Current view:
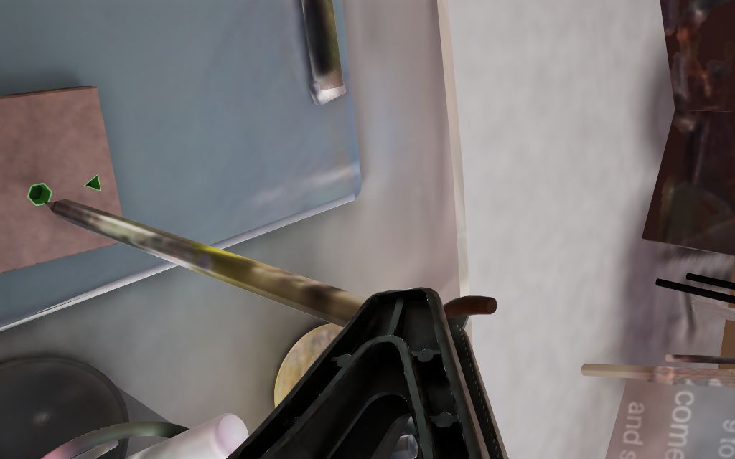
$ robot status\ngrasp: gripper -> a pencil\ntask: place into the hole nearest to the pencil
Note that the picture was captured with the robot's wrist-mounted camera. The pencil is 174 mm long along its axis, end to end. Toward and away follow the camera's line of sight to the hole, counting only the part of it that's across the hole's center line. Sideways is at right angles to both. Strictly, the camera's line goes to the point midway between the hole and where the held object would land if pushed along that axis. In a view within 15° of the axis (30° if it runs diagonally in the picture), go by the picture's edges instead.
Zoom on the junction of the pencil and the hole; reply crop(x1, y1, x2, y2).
crop(10, 140, 110, 240)
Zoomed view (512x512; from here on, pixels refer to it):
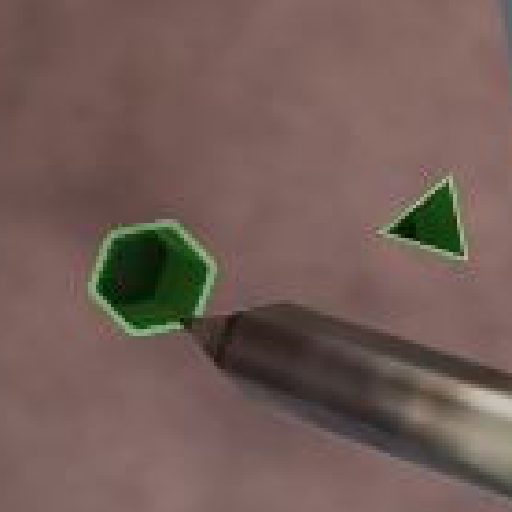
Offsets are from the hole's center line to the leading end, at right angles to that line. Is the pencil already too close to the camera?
No
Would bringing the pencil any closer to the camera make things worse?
No
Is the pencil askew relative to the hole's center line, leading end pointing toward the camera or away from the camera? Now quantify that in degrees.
Toward, 7°
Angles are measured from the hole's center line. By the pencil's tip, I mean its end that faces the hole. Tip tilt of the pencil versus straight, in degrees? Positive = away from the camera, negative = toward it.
-7°
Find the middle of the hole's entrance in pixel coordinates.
(153, 278)
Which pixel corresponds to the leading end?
(182, 321)
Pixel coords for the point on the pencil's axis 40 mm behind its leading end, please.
(440, 412)
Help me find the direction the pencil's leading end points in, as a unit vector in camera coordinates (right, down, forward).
[-0.72, -0.17, 0.67]
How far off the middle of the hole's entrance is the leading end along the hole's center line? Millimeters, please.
Unclear when looking along the axis: probably 0 to 16 mm. A side view would help.
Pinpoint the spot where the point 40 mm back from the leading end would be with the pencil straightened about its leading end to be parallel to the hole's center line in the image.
(351, 407)
